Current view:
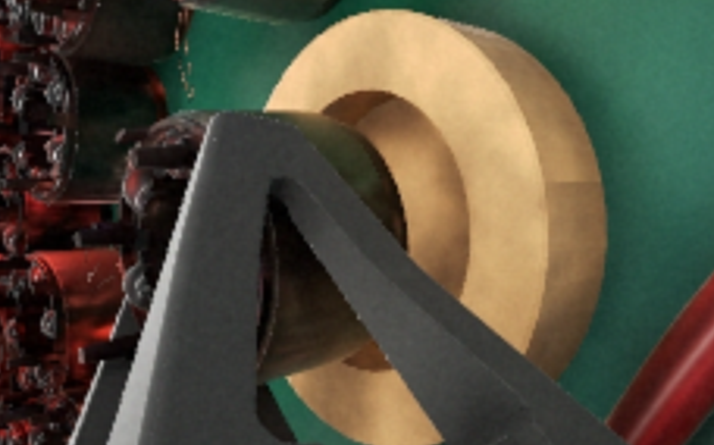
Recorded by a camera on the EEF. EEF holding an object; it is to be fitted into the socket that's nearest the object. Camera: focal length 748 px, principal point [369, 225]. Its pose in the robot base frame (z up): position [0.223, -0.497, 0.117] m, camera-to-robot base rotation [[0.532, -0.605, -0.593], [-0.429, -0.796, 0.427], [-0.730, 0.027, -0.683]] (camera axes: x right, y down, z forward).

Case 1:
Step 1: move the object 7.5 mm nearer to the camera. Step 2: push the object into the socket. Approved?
Not yet. Swing the object's tail end 4 degrees toward the top of the picture, pivoting on its leading end. Then make that move, and push it straight in.
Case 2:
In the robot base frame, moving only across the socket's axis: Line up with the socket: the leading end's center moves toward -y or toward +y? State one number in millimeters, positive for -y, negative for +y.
3.8
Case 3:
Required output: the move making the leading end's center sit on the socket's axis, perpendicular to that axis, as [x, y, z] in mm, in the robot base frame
[6.4, -3.8, 0.0]
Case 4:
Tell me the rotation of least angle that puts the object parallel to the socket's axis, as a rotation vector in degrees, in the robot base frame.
[-3, 3, 0]
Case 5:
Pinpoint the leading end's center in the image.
[325, 235]
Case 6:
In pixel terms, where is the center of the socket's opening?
[361, 231]
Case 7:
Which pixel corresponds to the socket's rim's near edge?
[470, 225]
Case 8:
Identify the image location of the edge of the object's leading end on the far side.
[260, 238]
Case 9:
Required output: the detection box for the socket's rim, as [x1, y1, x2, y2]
[278, 89, 469, 372]
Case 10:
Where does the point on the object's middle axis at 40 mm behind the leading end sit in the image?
[137, 261]
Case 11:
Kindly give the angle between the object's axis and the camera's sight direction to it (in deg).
51 degrees
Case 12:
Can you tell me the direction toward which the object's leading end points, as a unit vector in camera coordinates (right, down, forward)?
[0.73, -0.10, 0.68]
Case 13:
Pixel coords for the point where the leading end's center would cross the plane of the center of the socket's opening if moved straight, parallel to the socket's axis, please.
[336, 234]
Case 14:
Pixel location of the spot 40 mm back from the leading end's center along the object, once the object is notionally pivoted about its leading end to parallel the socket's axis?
[137, 244]
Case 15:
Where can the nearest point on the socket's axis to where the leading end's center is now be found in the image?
[350, 231]
